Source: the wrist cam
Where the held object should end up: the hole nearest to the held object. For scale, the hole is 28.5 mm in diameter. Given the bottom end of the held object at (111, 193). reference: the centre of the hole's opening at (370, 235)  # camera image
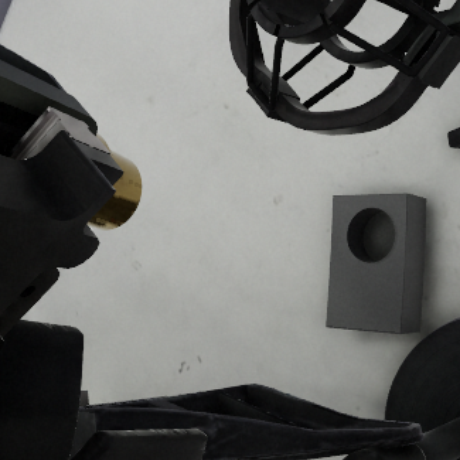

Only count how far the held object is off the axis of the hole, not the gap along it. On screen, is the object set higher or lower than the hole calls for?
higher

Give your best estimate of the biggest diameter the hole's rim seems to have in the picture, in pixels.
55

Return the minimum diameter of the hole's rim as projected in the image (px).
48

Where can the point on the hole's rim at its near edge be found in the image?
(394, 238)

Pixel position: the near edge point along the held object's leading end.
(142, 198)

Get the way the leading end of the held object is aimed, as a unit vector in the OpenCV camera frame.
[0.61, 0.25, 0.75]

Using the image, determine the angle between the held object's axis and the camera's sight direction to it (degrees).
39

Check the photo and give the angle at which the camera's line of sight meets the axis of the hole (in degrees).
27

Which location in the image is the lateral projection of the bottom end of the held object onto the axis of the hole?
(114, 197)

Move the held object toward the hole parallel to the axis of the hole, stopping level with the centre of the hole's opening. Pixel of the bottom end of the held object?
(368, 232)

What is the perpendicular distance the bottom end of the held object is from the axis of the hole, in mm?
2
